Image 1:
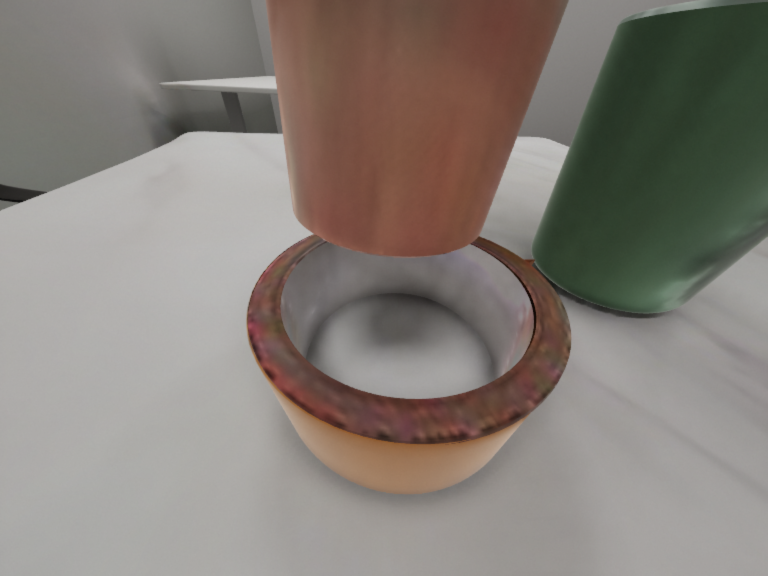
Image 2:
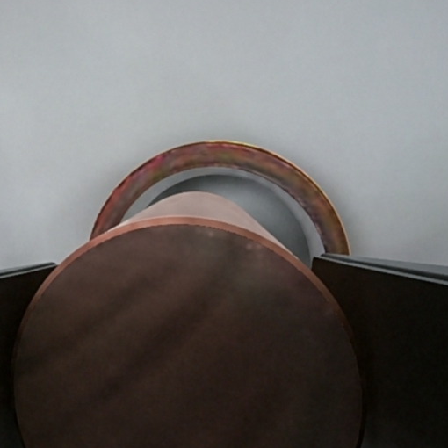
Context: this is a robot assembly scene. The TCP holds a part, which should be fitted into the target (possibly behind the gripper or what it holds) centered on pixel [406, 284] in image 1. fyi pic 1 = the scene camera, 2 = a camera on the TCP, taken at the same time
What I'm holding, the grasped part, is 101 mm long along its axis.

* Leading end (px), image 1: [388, 209]
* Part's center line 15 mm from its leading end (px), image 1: [397, 137]
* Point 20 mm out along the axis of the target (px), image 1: [413, 228]
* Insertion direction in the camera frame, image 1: [-0.03, 0.76, 0.65]
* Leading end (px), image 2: [195, 262]
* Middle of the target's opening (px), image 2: [214, 275]
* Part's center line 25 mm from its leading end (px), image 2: [192, 277]
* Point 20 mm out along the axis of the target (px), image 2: [213, 282]
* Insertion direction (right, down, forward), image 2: [0.15, 0.02, 0.99]
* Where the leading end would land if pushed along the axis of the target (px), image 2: [198, 255]
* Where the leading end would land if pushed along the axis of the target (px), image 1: [385, 295]
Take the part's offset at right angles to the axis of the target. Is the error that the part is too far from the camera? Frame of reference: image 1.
No
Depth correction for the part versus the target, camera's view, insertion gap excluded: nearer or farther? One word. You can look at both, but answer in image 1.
farther
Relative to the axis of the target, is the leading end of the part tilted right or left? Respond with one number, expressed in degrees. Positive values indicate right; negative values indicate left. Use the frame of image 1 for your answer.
-3.7
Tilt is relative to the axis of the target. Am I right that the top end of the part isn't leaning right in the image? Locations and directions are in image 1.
No
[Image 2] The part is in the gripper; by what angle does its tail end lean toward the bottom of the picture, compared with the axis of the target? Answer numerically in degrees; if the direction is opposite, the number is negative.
3.8
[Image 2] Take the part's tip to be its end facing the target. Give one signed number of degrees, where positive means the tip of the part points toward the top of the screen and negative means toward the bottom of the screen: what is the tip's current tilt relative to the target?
3.8
